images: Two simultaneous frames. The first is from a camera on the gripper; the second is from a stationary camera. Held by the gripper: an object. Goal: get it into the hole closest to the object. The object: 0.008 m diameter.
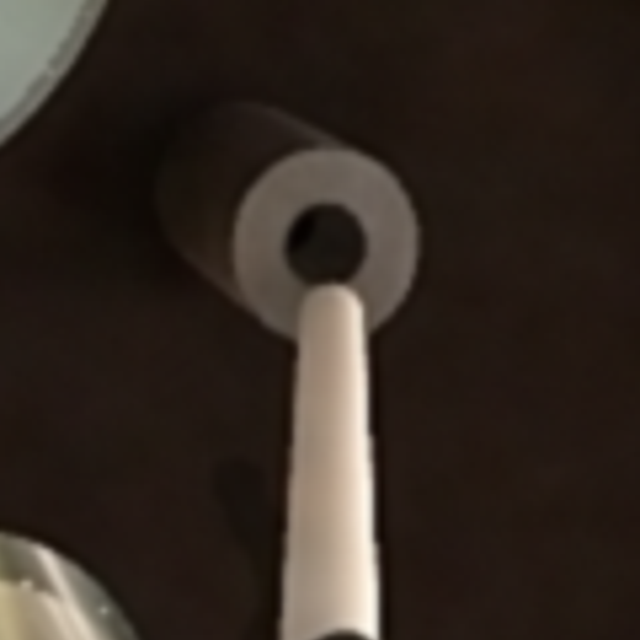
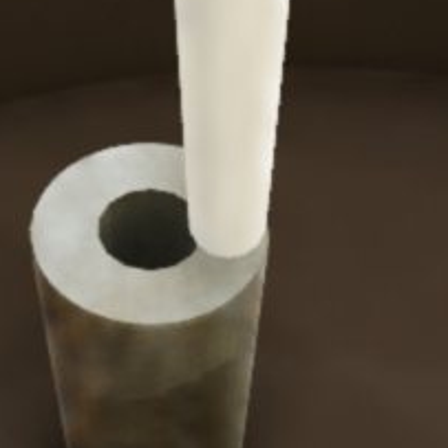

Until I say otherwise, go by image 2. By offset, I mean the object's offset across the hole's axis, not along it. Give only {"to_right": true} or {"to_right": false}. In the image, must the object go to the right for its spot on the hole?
{"to_right": false}
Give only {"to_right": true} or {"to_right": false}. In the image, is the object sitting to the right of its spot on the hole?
{"to_right": true}
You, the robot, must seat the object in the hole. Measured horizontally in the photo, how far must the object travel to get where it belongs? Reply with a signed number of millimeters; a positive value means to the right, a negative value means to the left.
-8.0 mm
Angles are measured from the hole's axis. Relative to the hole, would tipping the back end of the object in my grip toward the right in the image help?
Yes
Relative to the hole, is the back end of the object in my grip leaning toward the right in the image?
No
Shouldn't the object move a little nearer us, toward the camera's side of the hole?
No
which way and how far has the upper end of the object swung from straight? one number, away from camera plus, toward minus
-15°
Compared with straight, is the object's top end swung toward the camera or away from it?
The top end is swung toward the camera.
